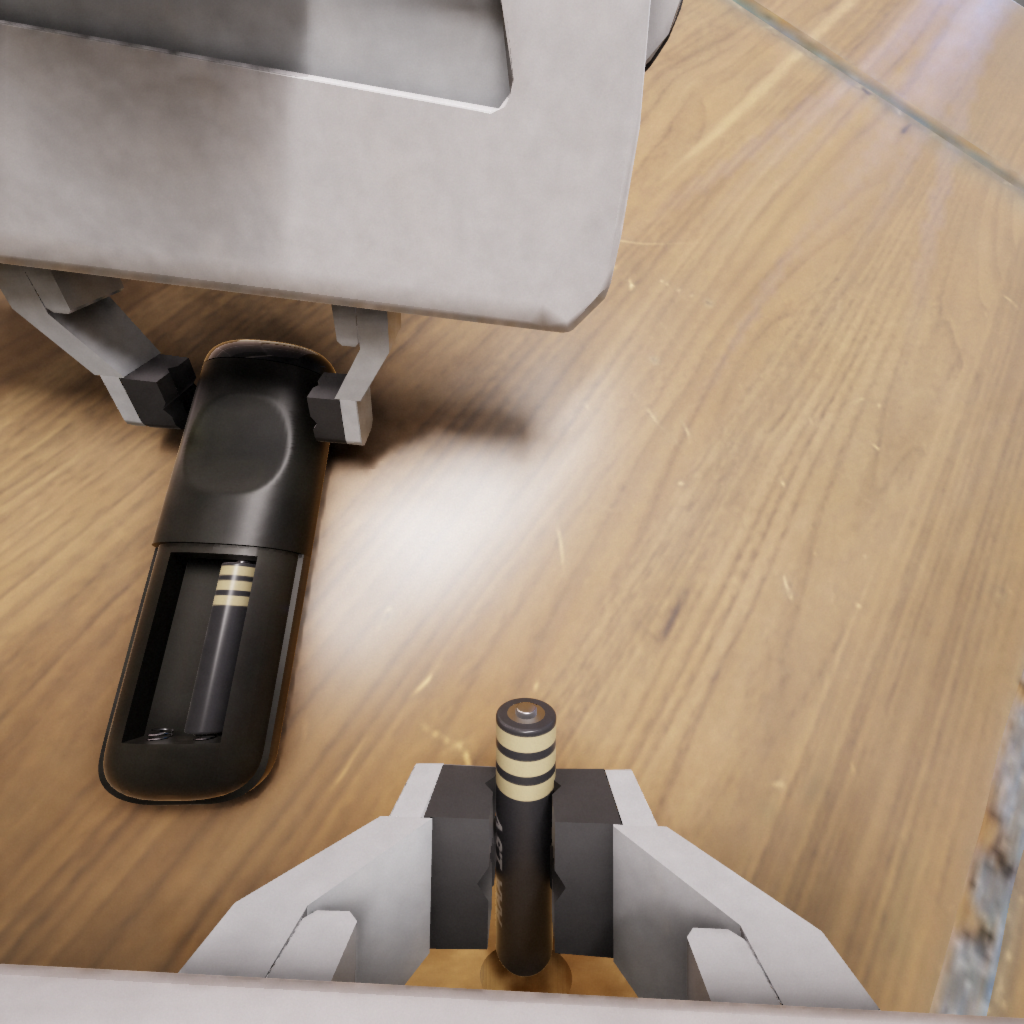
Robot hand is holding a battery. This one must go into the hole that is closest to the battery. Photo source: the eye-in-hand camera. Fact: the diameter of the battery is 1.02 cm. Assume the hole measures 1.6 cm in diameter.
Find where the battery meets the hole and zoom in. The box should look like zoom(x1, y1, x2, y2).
zoom(280, 554, 750, 1024)
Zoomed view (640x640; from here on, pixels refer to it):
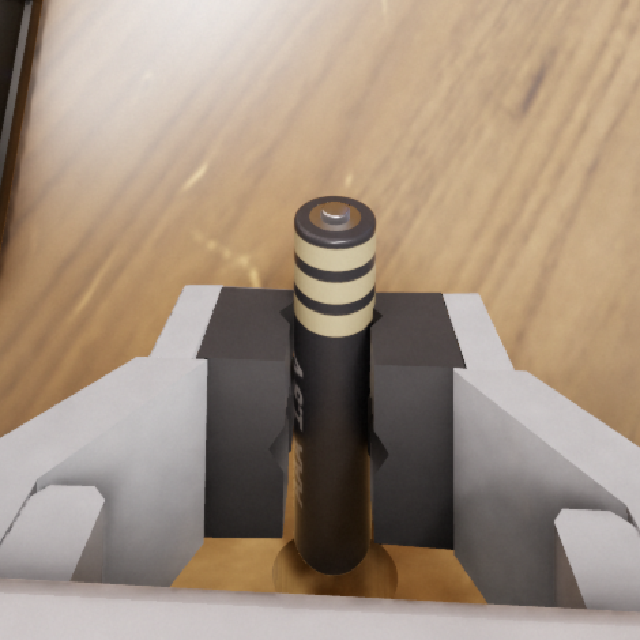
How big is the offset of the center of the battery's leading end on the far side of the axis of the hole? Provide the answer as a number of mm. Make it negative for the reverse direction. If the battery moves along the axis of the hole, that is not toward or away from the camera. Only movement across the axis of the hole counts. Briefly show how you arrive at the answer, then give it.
Leading end at x=332, y=531, hole at x=334, y=571
Gap along the axis ≈ 3.9 mm
Pushed straight in, it lands at x=332, y=569
Its miss has a component of 1.6 px further from the camera
Scale that way ≈ 5.86 px/mm
Offset = 1.6 / 5.86 = 0.3 mm
=> 0.3
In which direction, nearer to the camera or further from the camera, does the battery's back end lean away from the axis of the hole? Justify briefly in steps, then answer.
If it were straight, the battery would be seen about 61° from end-on
It's seen about 39° from end-on
Its back end leans 61 - 39 = 22° nearer to the camera, so its leading end points further from the camera
=> nearer
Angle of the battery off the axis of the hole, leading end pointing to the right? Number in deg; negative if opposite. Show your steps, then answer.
Leading end at x=332, y=531
30 mm back along its center line: x=334, y=317
If it were straight, that would be at x=333, y=274
The difference has a component of 0.7 px to the right
At about 7.36 px/mm, that's 0.7 / 7.36 = 0.1 mm
Its back end leans asin(0.1 / 30) = 0° that way
=> 0
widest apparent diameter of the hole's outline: 126 px
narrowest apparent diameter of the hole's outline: 95 px
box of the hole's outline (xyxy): [272, 528, 397, 623]
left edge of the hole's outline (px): x=272, y=568
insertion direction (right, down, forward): [-0.02, 0.96, -0.29]
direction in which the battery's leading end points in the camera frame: [0.00, 1.00, 0.10]
